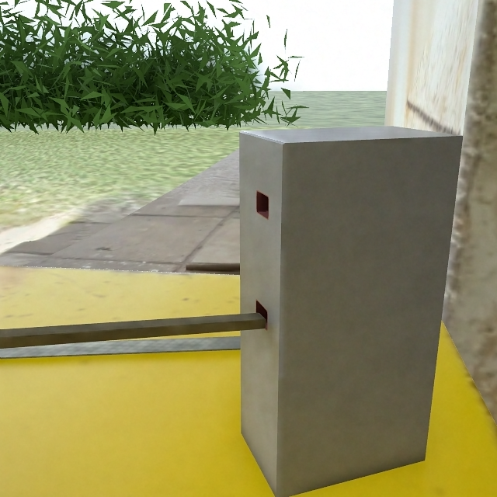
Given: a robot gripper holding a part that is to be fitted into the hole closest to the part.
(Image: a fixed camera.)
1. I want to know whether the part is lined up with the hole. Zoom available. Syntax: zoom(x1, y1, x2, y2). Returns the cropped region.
zoom(170, 250, 330, 410)
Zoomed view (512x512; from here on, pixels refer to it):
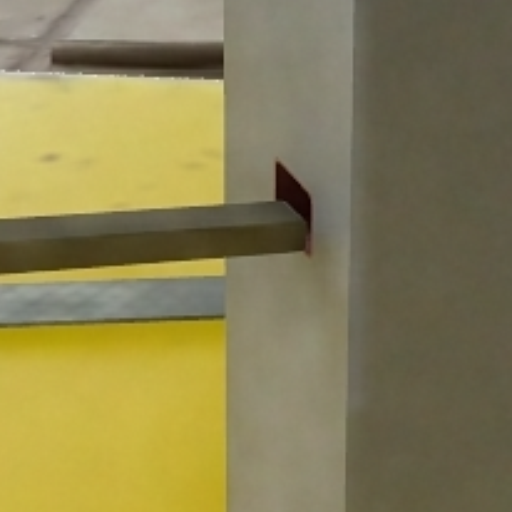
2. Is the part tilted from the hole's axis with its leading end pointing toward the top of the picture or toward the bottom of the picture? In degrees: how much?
down, 4°
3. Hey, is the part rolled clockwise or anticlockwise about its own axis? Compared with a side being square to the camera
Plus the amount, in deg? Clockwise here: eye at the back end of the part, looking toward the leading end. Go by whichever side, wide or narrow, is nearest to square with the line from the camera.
clockwise, 22°
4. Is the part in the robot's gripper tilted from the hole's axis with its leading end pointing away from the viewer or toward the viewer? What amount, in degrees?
away, 2°
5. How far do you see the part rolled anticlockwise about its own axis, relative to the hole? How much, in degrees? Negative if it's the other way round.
3
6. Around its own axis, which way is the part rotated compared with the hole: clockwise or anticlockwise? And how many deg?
anticlockwise, 3°
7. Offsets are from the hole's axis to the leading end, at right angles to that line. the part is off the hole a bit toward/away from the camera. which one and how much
toward, 3.0 mm
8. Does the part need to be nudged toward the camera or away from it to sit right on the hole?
Away from it
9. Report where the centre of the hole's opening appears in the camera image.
[292, 207]
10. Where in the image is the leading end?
[296, 225]
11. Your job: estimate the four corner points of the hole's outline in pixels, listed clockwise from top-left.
[275, 158], [311, 196], [310, 258], [275, 217]
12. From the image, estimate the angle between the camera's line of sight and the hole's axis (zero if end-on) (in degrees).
71°
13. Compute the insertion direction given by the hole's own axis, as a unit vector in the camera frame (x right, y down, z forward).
[0.94, -0.10, 0.32]
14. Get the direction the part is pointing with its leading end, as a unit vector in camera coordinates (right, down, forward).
[0.94, -0.02, 0.34]
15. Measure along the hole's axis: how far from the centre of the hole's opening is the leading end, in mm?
1.0 mm
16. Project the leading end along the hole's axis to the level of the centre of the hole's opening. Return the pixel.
[306, 224]
